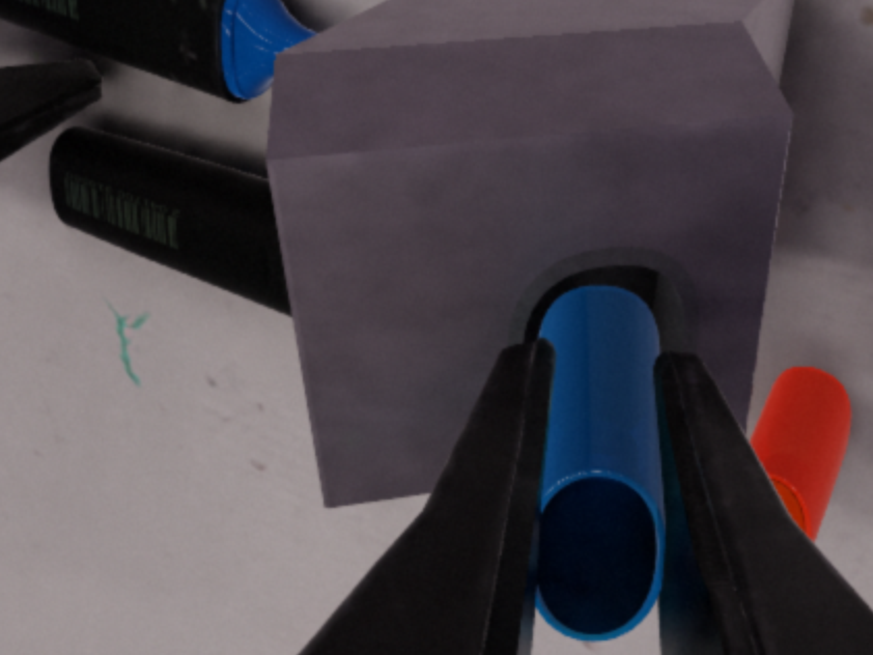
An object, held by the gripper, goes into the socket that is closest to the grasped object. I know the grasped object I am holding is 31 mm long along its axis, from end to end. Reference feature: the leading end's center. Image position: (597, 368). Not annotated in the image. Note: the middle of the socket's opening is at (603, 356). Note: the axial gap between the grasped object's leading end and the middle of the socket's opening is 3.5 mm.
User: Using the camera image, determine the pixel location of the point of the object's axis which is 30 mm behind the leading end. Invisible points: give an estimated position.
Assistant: (595, 554)
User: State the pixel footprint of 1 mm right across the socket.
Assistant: 7.4
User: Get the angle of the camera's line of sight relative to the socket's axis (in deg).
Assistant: 48.5°
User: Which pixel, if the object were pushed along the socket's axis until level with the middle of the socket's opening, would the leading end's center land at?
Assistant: (593, 348)
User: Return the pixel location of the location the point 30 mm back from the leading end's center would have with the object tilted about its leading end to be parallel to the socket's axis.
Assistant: (647, 573)
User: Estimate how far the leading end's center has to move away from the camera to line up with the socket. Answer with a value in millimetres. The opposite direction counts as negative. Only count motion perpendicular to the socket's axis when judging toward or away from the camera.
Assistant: 2.0
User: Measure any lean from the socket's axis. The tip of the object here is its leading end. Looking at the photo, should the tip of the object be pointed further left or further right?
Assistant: It should be pointed further left.
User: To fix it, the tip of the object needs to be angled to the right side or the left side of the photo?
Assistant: It needs to be angled to the left side.
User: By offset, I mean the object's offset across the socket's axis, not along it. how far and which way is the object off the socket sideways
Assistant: 1.1 mm left
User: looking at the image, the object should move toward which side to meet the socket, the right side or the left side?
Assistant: the right side
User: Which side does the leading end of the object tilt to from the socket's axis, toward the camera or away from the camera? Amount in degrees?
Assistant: Away, 9.3°
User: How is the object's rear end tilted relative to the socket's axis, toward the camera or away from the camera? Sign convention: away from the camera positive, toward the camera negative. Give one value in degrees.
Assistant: -9.3
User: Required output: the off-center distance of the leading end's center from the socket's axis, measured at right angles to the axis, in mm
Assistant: 2.3 mm
